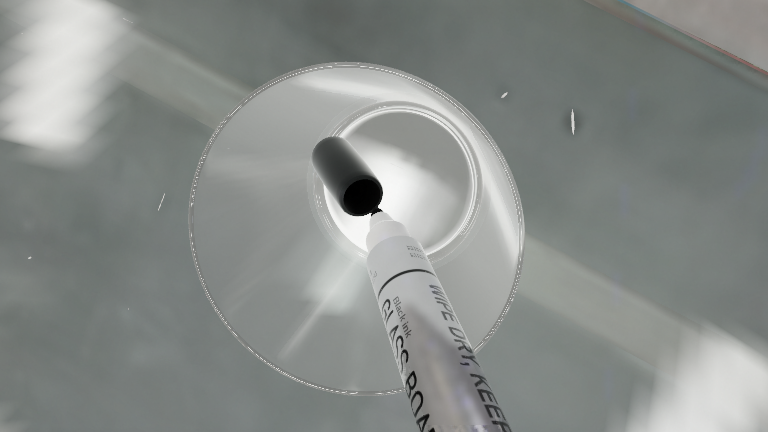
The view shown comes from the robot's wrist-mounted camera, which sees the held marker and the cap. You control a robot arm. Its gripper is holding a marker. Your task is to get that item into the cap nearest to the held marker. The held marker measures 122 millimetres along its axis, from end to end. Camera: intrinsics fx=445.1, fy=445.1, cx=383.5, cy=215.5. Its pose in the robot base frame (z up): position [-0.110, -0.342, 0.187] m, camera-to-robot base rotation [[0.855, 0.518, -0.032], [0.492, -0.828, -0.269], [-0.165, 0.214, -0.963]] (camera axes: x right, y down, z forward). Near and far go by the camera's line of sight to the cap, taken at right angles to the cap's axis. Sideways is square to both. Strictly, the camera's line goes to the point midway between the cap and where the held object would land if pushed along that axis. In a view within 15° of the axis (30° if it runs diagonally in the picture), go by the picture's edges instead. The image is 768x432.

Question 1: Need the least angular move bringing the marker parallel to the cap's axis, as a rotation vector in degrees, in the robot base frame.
[-7, 4, 5]
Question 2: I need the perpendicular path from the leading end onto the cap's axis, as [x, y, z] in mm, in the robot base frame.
[2.9, -3.1, -2.1]
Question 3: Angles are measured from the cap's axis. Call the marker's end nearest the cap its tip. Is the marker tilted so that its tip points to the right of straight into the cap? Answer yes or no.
yes
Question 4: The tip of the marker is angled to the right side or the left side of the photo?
It is angled to the right side.
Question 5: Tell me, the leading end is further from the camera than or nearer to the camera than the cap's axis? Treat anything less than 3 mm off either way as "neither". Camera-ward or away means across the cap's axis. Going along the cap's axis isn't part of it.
Nearer
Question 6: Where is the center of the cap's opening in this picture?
(362, 197)
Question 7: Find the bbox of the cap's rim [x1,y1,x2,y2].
[343, 179, 380, 214]
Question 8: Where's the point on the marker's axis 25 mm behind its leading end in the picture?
(396, 261)
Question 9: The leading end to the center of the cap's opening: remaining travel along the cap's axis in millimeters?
17 mm
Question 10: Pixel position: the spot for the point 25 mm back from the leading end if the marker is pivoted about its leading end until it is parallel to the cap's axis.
(408, 252)
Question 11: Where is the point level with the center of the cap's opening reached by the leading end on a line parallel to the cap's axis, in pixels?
(357, 185)
